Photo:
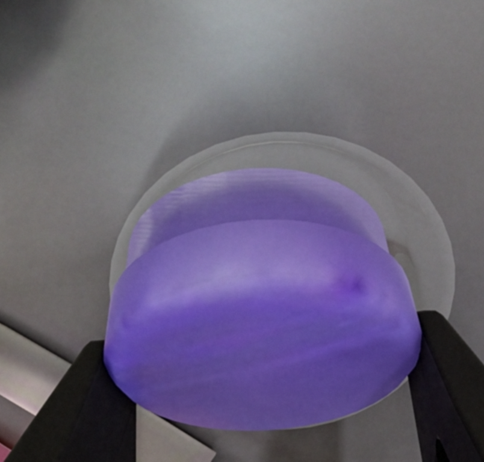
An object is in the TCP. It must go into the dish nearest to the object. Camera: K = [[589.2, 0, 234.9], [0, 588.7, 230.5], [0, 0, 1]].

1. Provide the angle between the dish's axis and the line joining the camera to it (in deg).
31.7
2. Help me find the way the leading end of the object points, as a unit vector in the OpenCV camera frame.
[-0.02, -0.76, 0.65]
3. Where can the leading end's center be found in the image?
[256, 258]
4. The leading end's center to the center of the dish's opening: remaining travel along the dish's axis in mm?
11.3 mm
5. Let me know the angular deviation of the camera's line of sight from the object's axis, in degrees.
52.6
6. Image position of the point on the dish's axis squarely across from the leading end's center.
[285, 335]
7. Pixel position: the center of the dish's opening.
[281, 298]
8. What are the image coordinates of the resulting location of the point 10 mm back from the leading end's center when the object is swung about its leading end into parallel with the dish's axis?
[258, 293]
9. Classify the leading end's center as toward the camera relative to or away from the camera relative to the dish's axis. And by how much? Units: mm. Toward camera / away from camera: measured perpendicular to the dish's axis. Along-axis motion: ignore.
14.2 mm toward
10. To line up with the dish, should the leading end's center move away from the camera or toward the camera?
away
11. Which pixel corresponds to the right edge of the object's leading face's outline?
[384, 248]
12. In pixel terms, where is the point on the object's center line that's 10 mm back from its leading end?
[259, 316]
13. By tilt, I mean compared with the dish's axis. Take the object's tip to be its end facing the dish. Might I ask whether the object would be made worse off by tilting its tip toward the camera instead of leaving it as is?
Yes
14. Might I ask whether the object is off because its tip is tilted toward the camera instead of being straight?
Yes
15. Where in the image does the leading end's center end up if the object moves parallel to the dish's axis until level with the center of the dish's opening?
[254, 226]
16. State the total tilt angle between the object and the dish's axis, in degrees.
24.9
